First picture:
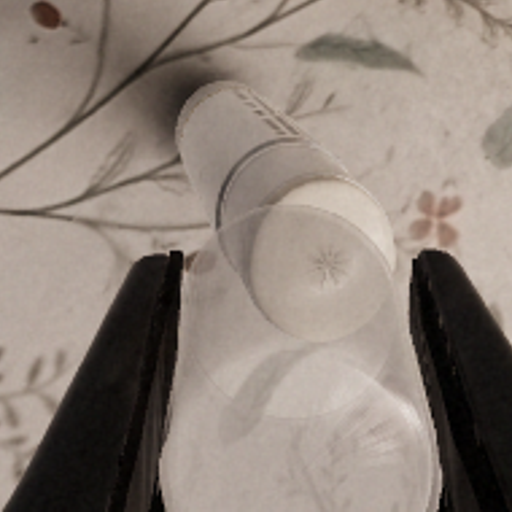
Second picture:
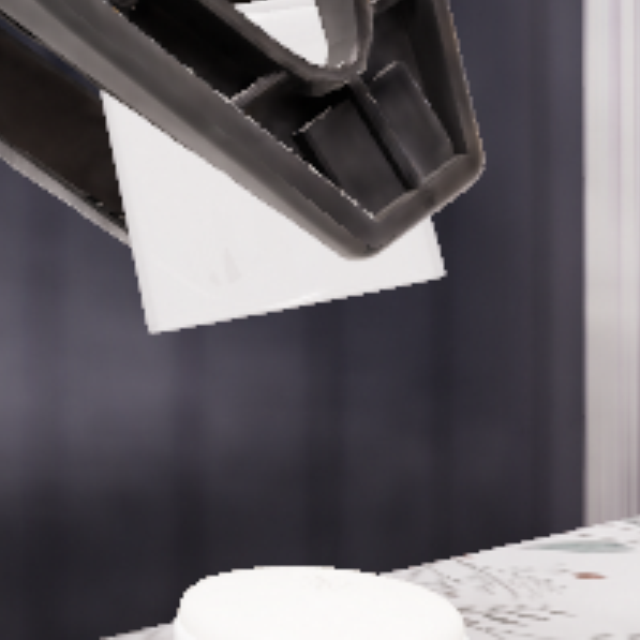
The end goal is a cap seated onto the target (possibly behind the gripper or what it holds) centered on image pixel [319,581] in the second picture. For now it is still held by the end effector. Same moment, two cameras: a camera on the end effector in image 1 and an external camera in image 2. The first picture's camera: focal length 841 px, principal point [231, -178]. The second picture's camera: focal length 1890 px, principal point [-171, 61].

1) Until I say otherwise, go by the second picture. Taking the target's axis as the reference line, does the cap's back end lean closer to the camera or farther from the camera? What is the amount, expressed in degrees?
8 degrees farther
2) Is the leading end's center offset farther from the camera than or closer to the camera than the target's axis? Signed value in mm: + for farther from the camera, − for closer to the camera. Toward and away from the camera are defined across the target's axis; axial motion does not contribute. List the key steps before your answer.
The second picture: leading end at [295, 305], target at [319, 581]
The first picture: leading end at [290, 313], target at [326, 264]
Let g be the gap along the axis, d the offset away from the second picture's camera, and s the offset to the right in the second picture
s ≈ -1.9 mm
In the second picture it looks 23.4 mm out along the axis: 0.97 g + 0.25 d = 23.4
In the first picture it looks 1.1 mm out along the axis: 0.42 g - 0.8 d - 0.43 s = 1.1
Solving: g = 21.3 mm, d = 10.8 mm
Final answer: 10.8
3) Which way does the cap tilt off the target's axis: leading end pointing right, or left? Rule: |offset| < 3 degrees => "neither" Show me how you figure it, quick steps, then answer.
Leading end at [295, 305]
10 mm back along its center line: [269, 194]
If it were straight, that would be at [294, 191]
The difference has a component of 25.5 px left
At about 11.6 px/mm, that's 25.5 / 11.6 = 2.2 mm
Its back end leans asin(2.2 / 10) = 13° that way, so its leading end points right
Final answer: Right
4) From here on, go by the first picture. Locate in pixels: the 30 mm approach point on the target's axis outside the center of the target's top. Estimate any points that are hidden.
[403, 364]
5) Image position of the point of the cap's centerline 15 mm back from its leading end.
[295, 400]
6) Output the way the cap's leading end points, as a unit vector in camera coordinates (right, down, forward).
[0.04, 0.00, 1.00]
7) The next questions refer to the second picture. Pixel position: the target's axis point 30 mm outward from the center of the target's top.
[317, 217]
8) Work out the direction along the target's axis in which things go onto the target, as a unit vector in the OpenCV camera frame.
[0.00, 1.00, 0.00]
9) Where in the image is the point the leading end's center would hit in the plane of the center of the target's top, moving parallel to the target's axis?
[296, 548]
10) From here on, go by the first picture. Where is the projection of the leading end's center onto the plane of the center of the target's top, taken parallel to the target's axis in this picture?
[255, 250]
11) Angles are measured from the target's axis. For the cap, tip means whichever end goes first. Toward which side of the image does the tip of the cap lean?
Right
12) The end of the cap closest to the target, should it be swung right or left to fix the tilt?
It should be swung left.
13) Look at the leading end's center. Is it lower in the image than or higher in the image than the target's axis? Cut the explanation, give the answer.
Higher
